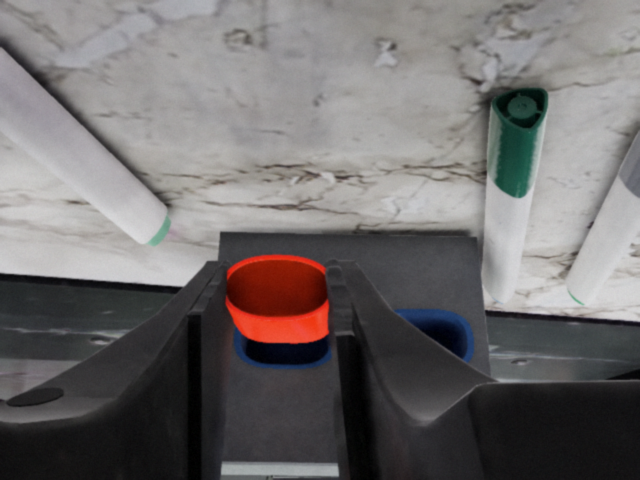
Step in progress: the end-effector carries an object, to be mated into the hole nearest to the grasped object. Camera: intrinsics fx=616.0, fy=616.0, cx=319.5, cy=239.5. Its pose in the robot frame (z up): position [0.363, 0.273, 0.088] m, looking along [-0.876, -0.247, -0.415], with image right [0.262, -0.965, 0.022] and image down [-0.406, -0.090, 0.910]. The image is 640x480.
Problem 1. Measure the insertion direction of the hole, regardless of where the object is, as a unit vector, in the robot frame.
[-0.97, -0.24, 0.00]
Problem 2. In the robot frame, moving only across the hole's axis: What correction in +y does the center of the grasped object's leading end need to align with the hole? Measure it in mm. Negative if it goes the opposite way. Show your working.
Move right ≈ -0.5 mm, along [0.24, -0.97, -0.09]
Move away from the camera ≈ 0.2 mm, along [-0.02, 0.09, -1.00]
y: -0.5 × -0.97 + 0.2 × 0.09 = 0.5 mm
Answer: +0.5
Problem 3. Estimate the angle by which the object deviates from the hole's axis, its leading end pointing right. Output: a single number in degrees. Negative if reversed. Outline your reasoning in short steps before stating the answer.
Leading end at (285, 312)
30 mm back along its center line: (277, 287)
If it were straight, that would be at (281, 271)
The difference has a component of 5.2 px left
At about 4.44 px/mm, that's 5.2 / 4.44 = 1.2 mm
Its tail end leans asin(1.2 / 30) = 2° that way, so its leading end points right
Answer: +2
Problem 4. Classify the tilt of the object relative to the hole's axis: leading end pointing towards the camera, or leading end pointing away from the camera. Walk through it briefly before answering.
Leading end at (285, 312)
30 mm back along its center line: (277, 287)
If it were straight, that would be at (281, 271)
The difference has a component of 15.4 px towards the camera
At about 4.14 px/mm, that's 15.4 / 4.14 = 3.7 mm
Its tail end leans asin(3.7 / 30) = 7° that way, so its leading end points away from the camera
Answer: away
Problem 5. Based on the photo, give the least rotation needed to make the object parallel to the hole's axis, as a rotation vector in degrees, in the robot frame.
[-2, 7, -2]
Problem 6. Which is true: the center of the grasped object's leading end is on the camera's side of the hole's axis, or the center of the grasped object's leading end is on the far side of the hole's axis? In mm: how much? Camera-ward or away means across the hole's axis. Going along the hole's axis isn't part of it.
0.2 mm to the camera's side
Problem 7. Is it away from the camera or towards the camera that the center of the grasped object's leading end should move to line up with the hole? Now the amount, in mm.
0.2 mm away
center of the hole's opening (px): (285, 336)
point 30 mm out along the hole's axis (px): (282, 305)
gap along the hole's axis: 24.6 mm
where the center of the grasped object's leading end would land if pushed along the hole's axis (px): (287, 337)
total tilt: 7°
